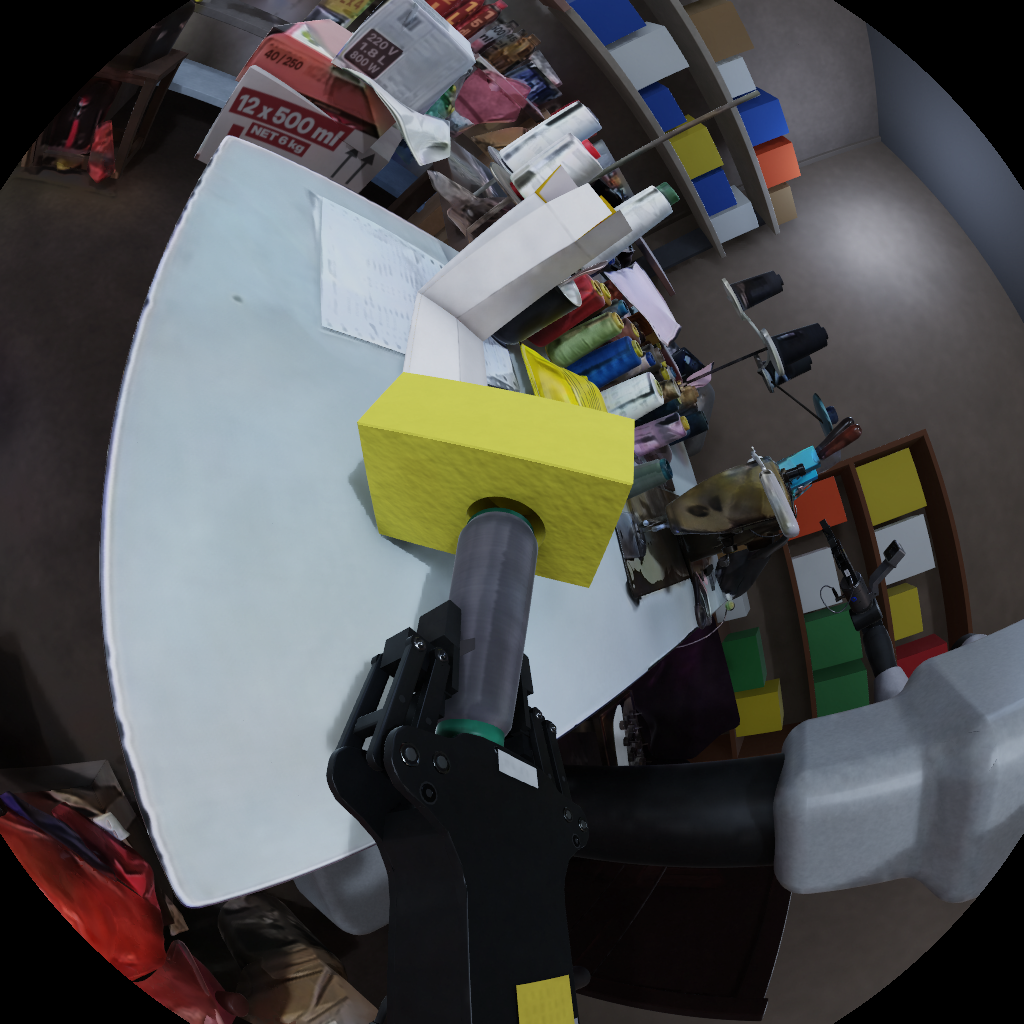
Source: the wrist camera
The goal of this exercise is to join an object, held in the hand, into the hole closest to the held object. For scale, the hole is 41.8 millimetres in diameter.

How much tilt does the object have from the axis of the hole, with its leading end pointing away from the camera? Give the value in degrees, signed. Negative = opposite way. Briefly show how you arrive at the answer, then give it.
If it were straight, the object would be seen about 51° from end-on
It's seen about 42° from end-on
Its tail end leans 51 - 42 = 9° towards the camera, so its leading end points away from the camera
So: 9
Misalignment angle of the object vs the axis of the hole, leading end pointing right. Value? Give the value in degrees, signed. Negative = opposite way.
-7
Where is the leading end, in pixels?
(499,535)
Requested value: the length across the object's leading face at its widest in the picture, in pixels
69 px
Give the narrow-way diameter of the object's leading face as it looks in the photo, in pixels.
52 px
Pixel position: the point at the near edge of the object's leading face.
(507,508)
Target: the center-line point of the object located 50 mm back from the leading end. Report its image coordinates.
(487,615)
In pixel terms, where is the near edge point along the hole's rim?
(514,499)
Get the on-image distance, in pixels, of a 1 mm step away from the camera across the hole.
1.3
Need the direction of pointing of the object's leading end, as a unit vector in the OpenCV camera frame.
[0.08, -0.62, 0.78]
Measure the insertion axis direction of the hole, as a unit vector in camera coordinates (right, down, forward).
[0.23, -0.70, 0.68]
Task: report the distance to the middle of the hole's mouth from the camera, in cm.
21.1 cm
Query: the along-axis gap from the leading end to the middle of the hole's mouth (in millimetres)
6.1 mm
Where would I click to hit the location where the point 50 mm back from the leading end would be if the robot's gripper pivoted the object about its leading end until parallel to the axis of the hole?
(469,621)
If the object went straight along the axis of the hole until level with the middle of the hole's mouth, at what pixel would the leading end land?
(502,526)
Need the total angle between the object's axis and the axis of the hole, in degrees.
12°
